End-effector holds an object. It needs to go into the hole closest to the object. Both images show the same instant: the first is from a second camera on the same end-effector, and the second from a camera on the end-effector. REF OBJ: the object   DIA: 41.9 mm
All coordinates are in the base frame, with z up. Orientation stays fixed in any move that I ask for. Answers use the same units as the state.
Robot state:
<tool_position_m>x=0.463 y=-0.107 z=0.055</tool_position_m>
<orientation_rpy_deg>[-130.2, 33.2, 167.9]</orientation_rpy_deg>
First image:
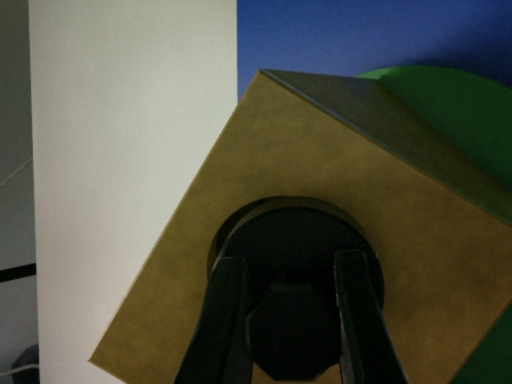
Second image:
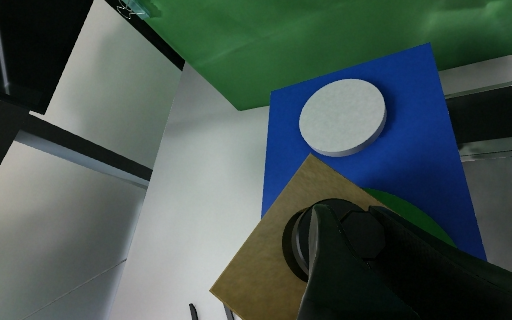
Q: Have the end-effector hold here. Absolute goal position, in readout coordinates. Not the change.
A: x=0.463 y=-0.107 z=0.055
